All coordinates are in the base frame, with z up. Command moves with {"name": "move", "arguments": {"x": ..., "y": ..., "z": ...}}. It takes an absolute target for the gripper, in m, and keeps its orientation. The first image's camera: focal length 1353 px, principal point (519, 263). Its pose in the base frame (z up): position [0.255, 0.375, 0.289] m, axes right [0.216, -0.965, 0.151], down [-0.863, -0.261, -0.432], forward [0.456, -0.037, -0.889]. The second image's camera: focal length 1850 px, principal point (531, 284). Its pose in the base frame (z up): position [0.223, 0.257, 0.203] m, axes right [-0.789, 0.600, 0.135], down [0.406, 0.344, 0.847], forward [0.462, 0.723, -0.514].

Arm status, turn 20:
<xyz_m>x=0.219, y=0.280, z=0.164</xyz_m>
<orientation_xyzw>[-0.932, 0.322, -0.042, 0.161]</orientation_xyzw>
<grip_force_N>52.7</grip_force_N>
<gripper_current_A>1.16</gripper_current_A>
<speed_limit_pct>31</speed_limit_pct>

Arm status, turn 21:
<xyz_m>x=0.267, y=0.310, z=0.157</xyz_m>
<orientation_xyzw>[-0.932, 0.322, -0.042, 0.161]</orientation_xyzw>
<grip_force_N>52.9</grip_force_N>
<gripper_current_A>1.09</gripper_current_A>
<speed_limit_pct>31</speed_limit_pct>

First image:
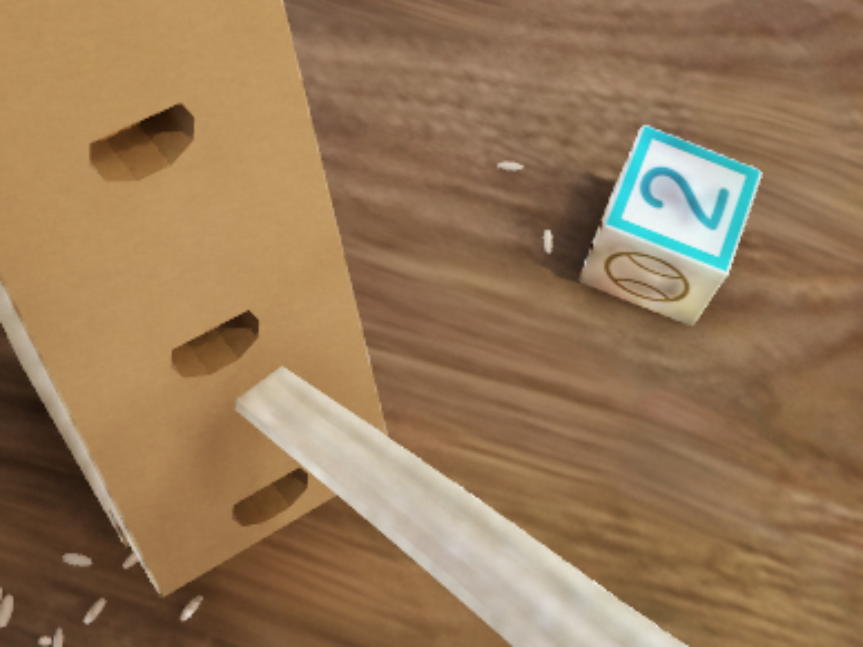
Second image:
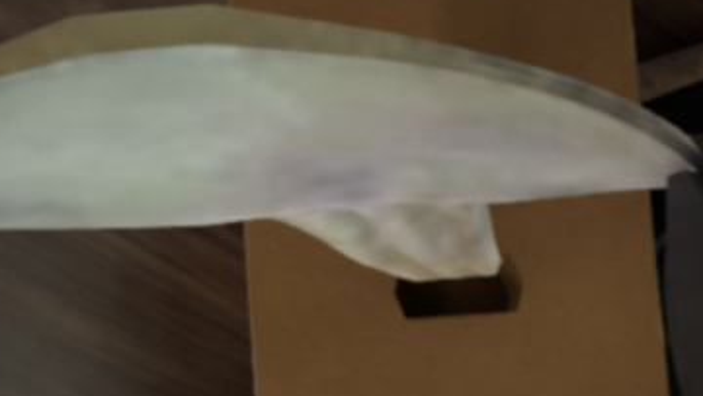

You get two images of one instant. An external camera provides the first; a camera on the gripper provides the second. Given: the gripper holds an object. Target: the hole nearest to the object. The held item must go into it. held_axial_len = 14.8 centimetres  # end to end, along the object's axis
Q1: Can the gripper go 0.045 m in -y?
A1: {"name": "move", "arguments": {"x": 0.267, "y": 0.265, "z": 0.157}}
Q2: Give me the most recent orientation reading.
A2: [-0.932, 0.322, -0.042, 0.161]
